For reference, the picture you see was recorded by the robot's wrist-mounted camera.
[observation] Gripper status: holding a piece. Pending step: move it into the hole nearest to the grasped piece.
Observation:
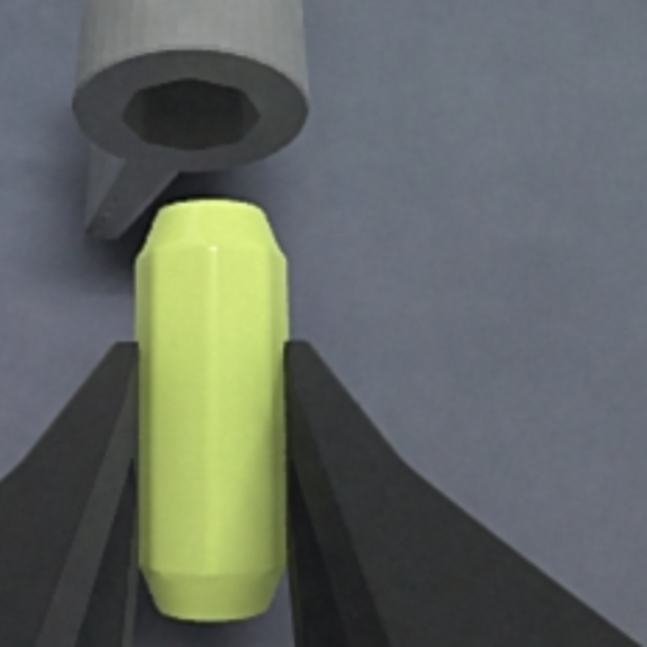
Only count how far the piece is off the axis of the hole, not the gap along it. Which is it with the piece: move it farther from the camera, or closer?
Move it farther from the camera, 3.8 mm.
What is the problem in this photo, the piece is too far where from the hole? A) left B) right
B
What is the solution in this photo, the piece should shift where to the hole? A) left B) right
A
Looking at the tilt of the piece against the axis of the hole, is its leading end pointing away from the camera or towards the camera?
towards
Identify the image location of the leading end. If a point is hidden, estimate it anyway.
(210, 211)
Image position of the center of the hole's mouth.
(190, 117)
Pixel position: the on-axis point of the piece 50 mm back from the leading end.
(213, 599)
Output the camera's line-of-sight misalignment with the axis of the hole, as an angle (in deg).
59°
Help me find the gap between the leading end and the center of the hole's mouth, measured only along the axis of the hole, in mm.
16.7 mm
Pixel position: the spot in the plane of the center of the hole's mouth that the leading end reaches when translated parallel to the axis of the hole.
(210, 103)
